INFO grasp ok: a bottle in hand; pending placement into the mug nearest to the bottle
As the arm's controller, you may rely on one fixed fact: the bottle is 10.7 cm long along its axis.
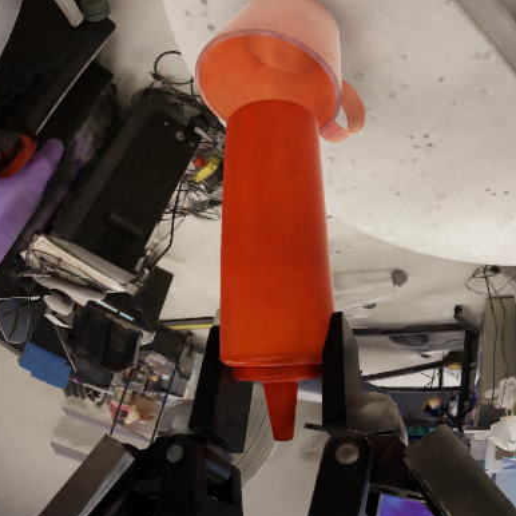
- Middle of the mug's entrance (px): (265,93)
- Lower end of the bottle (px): (272,122)
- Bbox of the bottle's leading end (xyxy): [229, 95, 314, 144]
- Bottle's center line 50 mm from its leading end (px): (275,254)
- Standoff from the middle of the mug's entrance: 8.8 mm
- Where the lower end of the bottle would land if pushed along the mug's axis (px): (277,105)
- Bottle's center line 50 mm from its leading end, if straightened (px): (231,243)

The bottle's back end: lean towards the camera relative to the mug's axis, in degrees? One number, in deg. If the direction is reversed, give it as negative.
-3.3

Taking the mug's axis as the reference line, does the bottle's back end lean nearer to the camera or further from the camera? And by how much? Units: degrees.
Further, 3.3°

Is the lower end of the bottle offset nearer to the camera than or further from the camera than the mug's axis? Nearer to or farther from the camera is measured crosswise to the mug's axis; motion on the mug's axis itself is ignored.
Further

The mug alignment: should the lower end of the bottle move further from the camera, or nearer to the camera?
Nearer

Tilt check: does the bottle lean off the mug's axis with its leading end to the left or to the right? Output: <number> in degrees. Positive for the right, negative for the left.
-16.5

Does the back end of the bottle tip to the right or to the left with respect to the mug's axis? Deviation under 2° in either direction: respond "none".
Right
